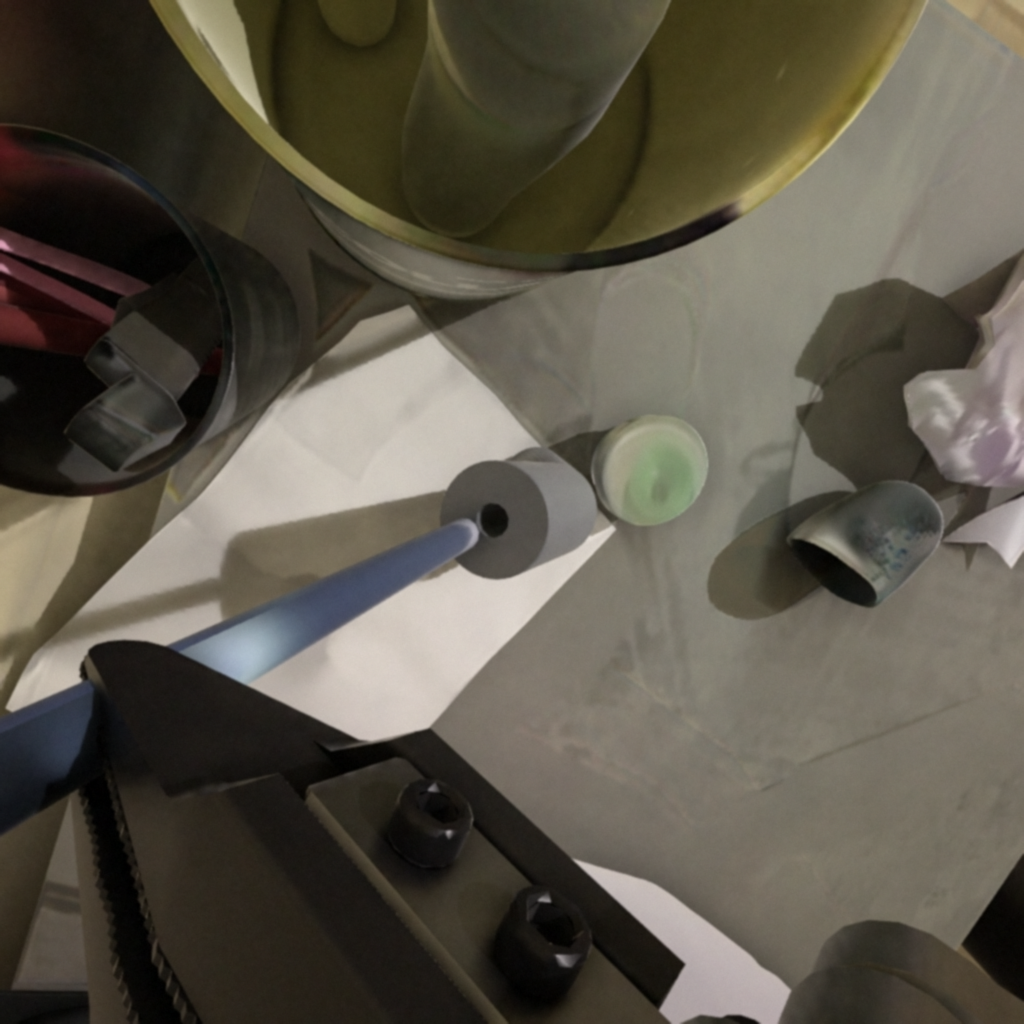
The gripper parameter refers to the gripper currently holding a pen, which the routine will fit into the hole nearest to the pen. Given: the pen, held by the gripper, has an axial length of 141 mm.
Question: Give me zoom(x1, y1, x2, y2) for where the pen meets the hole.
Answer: zoom(380, 450, 530, 600)
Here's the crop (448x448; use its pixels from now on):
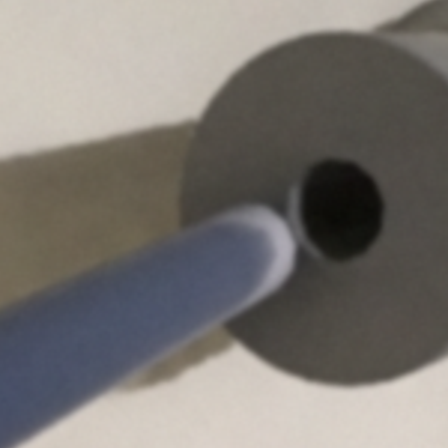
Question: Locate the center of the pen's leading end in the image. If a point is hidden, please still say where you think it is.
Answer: (252, 248)
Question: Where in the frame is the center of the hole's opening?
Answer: (335, 210)
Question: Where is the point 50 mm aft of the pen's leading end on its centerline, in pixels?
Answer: (40, 358)
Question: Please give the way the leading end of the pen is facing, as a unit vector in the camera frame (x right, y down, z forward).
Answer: [0.22, -0.12, 0.97]
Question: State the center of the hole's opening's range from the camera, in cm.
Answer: 17.9 cm
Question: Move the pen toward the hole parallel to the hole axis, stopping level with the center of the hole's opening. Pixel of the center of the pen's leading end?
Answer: (259, 247)
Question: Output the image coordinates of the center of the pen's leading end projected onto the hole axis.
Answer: (328, 211)
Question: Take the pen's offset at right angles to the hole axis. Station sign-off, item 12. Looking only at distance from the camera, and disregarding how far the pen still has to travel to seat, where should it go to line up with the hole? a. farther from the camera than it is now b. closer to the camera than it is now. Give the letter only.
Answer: b
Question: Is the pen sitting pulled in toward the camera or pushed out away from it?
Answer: Pushed out away from the camera, 8.3 mm.
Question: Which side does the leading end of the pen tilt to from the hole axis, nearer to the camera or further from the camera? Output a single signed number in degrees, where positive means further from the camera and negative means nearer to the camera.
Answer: 7
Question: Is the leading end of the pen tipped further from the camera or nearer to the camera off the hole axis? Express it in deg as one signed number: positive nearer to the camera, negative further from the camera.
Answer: -7
